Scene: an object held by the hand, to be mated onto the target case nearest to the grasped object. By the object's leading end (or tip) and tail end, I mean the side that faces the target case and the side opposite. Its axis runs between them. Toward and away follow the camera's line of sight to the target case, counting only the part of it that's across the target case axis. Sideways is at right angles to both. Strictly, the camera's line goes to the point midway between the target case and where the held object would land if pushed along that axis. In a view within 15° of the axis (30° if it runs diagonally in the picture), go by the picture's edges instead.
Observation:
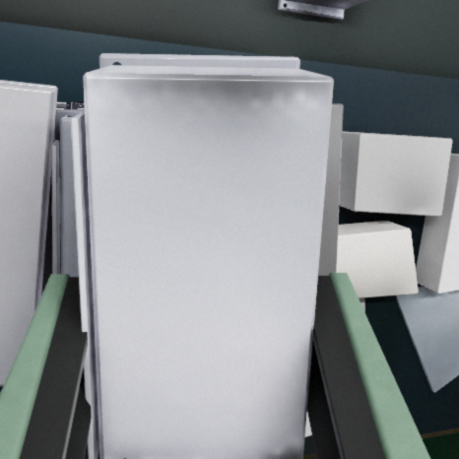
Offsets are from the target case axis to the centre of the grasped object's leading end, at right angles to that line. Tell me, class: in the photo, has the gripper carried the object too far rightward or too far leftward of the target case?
It has carried it too far rightward.

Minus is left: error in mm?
20 mm

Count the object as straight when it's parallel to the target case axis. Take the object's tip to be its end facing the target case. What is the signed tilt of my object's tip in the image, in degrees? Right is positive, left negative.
17°

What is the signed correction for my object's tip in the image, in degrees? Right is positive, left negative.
-17°

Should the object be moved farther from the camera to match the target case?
Yes

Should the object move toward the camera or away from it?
away

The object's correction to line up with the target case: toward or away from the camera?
Away
